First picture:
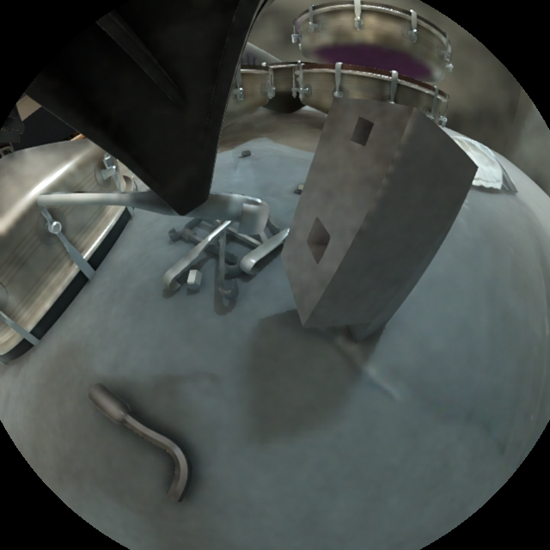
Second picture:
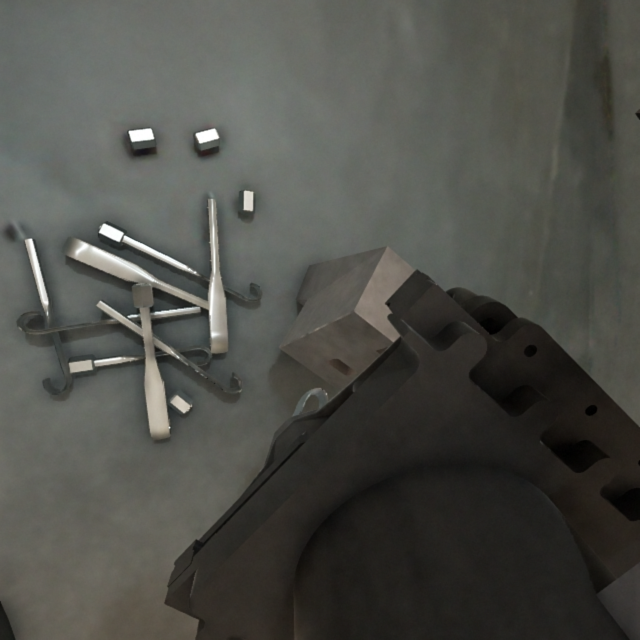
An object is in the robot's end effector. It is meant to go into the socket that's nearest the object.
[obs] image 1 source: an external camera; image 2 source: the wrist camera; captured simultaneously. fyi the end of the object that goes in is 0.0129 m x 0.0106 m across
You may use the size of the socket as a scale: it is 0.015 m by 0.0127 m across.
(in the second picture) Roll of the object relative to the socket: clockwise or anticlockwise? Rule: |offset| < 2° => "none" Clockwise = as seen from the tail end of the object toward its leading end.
anticlockwise

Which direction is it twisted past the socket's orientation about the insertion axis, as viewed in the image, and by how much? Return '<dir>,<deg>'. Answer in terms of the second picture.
counterclockwise,9

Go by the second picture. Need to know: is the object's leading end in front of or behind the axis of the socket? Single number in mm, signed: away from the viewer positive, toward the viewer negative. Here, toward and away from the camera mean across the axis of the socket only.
-5.0
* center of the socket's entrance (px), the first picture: (317, 239)
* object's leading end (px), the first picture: (266, 218)
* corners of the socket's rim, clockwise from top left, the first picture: (316, 215), (331, 237), (317, 266), (306, 241)
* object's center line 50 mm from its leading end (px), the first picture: (127, 203)
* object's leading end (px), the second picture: (320, 390)
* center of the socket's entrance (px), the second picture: (341, 367)
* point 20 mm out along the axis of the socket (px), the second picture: (325, 399)
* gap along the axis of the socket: 19.1 mm
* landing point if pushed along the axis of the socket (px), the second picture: (335, 360)
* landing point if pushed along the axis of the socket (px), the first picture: (314, 224)

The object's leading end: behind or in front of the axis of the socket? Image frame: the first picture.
behind
